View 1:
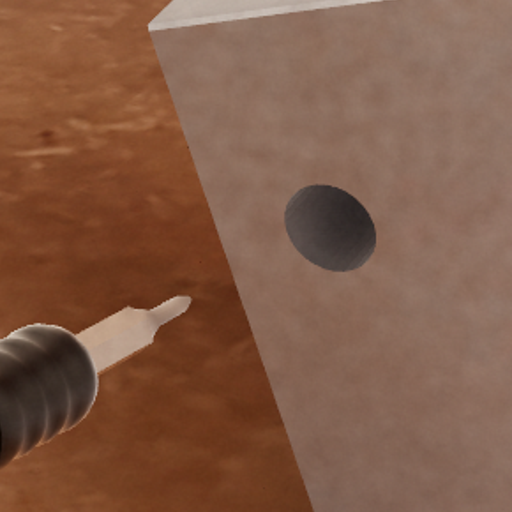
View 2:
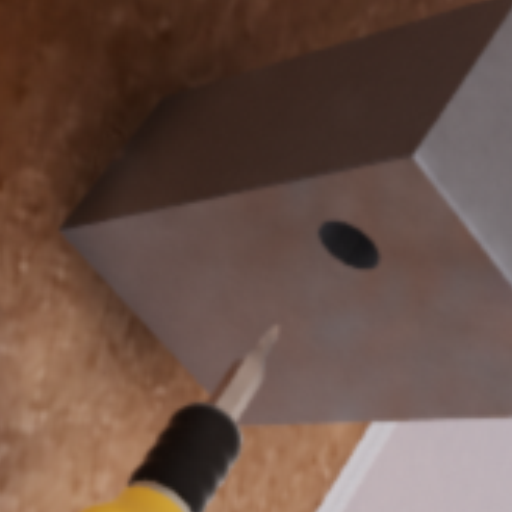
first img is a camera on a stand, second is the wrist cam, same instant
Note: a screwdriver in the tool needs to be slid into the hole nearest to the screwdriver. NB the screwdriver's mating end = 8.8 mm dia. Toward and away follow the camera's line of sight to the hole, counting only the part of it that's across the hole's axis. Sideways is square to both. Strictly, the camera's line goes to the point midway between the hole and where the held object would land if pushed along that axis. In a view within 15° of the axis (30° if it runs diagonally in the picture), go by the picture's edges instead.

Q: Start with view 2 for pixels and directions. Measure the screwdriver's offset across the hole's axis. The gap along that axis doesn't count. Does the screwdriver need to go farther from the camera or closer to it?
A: Farther from the camera, by 5.7 mm.

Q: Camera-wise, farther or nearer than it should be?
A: Nearer

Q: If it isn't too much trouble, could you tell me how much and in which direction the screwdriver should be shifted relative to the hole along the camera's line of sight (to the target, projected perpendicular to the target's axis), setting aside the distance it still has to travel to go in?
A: 5.7 mm away from the camera

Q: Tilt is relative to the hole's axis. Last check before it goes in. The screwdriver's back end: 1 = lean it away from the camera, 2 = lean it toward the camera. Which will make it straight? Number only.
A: 1

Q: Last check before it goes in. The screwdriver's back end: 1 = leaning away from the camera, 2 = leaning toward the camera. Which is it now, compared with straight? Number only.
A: 2

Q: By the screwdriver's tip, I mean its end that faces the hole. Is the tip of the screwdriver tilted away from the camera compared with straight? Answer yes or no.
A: yes
